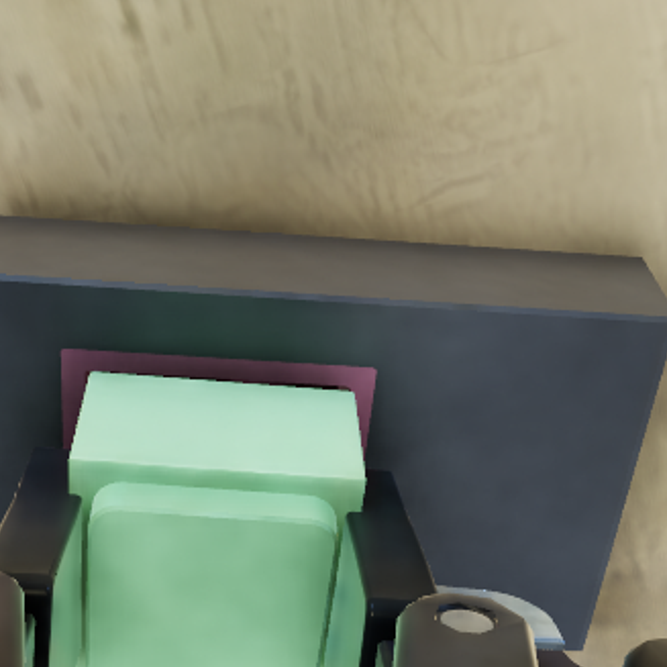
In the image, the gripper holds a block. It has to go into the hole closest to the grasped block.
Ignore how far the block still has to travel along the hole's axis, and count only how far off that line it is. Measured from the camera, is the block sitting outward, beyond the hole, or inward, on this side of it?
Inward
